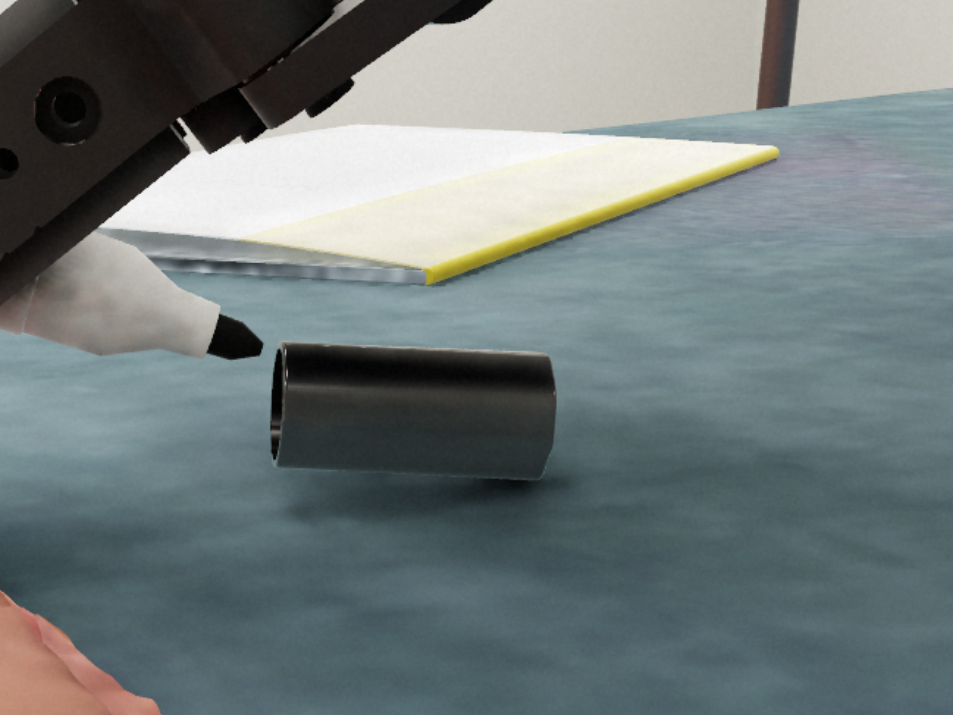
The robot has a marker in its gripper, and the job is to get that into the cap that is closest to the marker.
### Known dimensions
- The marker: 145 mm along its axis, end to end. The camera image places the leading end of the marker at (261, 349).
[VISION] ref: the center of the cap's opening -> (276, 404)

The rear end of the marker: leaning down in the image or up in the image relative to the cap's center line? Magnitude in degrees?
up, 16 deg

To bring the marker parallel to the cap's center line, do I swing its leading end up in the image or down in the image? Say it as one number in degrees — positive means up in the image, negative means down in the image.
+16

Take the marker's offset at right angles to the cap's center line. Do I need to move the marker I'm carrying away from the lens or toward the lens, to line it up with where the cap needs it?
I need to move it away from the lens.

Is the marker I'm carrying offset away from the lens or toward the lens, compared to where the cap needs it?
It's offset toward the lens.

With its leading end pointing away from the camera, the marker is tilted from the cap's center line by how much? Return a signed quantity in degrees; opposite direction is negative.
+2

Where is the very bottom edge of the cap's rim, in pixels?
(274, 460)

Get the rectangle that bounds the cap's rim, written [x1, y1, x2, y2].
[270, 348, 283, 460]

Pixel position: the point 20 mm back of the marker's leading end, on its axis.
(92, 292)

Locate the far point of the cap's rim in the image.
(271, 403)

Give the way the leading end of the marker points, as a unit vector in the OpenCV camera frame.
[0.94, 0.30, 0.14]

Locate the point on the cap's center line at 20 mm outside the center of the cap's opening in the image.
(104, 396)

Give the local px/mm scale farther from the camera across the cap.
0.9

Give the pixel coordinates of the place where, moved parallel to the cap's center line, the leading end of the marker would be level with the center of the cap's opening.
(283, 350)

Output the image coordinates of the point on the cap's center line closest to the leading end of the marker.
(255, 403)

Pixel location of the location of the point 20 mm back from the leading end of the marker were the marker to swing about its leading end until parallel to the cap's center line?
(83, 341)

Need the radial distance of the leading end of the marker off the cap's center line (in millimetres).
7.7 mm
